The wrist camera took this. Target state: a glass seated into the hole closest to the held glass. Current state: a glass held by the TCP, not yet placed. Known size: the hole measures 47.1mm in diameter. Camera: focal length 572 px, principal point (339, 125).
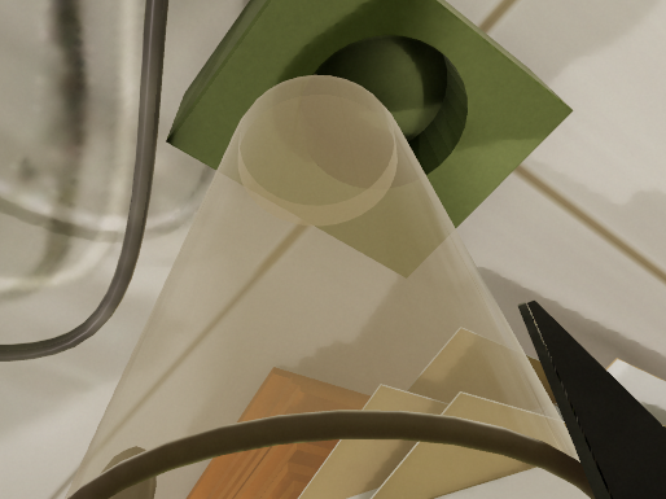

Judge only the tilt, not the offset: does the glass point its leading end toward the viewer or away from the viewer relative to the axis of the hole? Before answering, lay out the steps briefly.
If it were straight, the glass would be seen about 29° from end-on
It's seen about 33° from end-on
Its back end leans 33 - 29 = 4° away from the viewer, so its leading end points toward the viewer
Final answer: Toward
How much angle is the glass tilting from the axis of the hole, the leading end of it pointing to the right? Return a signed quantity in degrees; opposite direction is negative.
3
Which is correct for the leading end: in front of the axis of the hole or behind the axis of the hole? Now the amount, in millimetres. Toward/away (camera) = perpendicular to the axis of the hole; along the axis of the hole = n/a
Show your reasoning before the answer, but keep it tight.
Leading end at (317, 144), hole at (383, 117)
Gap along the axis ≈ 14.5 mm
Pushed straight in, it lands at (314, 119)
Its miss has a component of 13.9 px toward the viewer
Scale that way ≈ 3.24 px/mm
Offset = 13.9 / 3.24 = 4.3 mm
Final answer: In front, 4.3 mm
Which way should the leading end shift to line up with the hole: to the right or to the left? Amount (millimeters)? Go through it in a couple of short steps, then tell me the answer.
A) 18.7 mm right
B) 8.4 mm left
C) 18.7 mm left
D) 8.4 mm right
Leading end at (317, 144), hole at (383, 117)
Gap along the axis ≈ 14.5 mm
Pushed straight in, it lands at (314, 119)
Its miss has a component of 67.9 px to the left
Scale that way ≈ 3.63 px/mm
Offset = 67.9 / 3.63 = 18.7 mm
Final answer: A
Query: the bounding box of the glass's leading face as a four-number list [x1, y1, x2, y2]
[238, 73, 396, 206]
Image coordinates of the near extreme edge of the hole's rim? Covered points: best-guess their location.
(367, 37)
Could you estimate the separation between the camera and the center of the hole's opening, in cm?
15.9 cm
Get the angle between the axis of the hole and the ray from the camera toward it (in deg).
28°
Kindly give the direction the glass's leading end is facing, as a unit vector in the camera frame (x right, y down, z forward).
[-0.05, -0.51, 0.86]
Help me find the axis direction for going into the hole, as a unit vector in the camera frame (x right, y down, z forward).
[-0.09, -0.45, 0.89]
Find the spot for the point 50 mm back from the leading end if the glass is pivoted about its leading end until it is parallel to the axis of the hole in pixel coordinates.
(332, 282)
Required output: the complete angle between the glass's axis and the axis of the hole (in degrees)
5°
